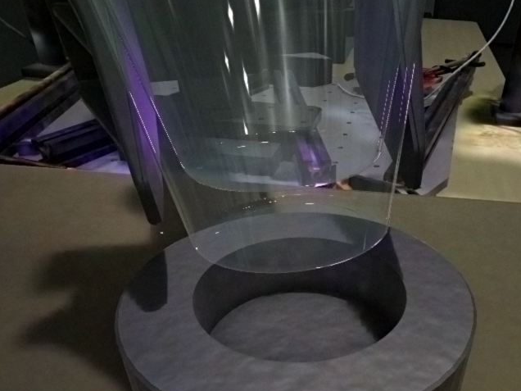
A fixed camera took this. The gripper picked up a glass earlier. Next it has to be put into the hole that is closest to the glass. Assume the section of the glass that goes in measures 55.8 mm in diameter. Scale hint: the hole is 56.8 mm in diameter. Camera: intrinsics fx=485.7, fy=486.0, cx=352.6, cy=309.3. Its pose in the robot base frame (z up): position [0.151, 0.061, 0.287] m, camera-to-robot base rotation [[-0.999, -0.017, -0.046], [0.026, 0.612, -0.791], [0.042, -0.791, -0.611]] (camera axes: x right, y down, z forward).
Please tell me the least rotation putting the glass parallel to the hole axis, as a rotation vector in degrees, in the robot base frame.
[-6, -5, 0]
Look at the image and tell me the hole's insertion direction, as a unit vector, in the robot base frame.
[0.00, 0.00, -1.00]
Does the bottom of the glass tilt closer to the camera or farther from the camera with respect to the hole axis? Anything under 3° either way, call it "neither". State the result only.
closer
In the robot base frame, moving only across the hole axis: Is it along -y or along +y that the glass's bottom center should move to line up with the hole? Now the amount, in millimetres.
+y, 4.3 mm
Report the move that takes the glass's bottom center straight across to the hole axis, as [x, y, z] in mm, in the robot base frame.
[-2.2, 4.3, 0.0]
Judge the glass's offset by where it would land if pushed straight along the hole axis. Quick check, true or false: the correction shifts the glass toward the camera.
True
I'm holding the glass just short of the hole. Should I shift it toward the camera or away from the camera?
I should shift it toward the camera.
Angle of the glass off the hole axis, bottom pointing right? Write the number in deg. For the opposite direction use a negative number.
4
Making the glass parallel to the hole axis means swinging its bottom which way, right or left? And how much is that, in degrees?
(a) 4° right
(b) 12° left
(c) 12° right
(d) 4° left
d
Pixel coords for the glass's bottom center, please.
(292,231)
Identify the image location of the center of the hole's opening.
(301,289)
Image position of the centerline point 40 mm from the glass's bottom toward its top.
(271,57)
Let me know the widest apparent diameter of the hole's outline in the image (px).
213 px
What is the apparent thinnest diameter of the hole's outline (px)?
125 px
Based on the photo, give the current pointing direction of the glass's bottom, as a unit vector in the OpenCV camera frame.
[0.05, 0.85, 0.52]
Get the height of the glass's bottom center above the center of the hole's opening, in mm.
15.2 mm
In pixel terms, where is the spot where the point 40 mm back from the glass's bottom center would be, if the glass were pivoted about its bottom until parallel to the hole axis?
(286,60)
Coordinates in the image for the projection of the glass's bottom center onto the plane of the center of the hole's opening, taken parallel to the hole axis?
(294,280)
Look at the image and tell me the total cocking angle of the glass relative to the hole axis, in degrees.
8°
